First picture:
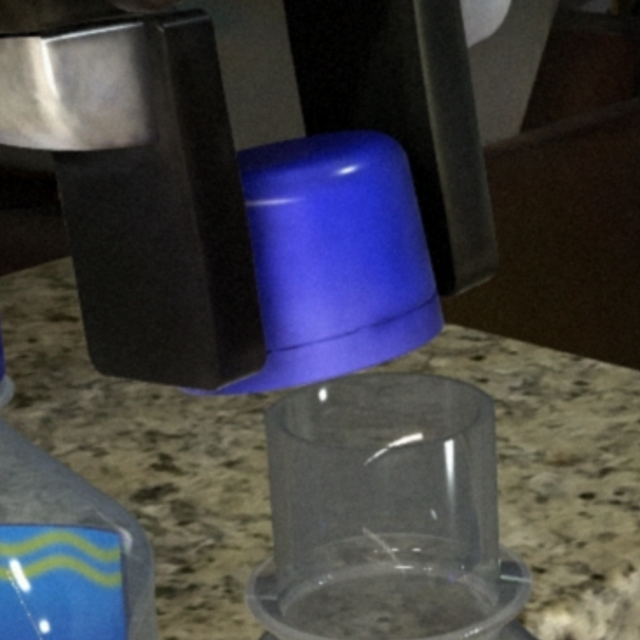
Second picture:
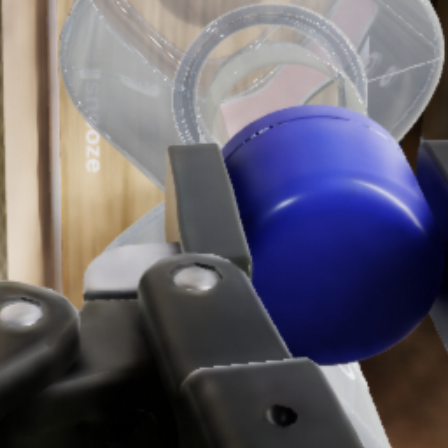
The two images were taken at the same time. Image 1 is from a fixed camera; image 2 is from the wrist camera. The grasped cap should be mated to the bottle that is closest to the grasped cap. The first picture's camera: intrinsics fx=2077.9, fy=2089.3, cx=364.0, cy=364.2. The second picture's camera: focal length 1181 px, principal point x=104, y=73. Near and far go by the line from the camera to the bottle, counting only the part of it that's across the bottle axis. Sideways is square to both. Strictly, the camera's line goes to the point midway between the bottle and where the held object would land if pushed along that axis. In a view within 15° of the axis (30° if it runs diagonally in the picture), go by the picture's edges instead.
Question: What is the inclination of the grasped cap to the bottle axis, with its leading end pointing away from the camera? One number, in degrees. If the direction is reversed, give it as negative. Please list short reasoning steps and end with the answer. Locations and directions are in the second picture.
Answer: If it were straight, the grasped cap would be seen about 21° from end-on
It's seen about 32° from end-on
Its rear end leans 32 - 21 = 11° away from the camera, so its leading end points toward the camera
=> -11

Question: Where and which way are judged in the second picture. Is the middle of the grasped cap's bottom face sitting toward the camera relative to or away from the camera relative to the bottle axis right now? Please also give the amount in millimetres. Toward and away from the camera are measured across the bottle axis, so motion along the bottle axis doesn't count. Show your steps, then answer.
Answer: The second picture: leading end at x=306, y=197, bottle at x=284, y=134
The first picture: leading end at x=309, y=353, bottle at x=379, y=410
Let g be the gap along the axis, d the offset away from the second picture's camera, and s the offset to the right in the second picture
s ≈ -0.8 mm
In the second picture it looks 9.7 mm out along the axis: 0.31 g + 0.95 d + 0.01 s = 9.7
In the first picture it looks 6.6 mm out along the axis: 0.94 g + 0.13 d - 0.32 s = 6.6
Solving: g = 5.6 mm, d = 8.4 mm
=> away, 8.4 mm
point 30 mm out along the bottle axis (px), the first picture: x=366, y=140
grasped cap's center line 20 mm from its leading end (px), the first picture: x=270, y=176
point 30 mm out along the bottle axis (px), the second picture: x=314, y=201
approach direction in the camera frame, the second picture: [0.02, -0.23, 0.97]
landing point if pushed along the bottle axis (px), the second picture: x=301, y=184
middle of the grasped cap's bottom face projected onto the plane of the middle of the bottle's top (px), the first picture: x=312, y=401
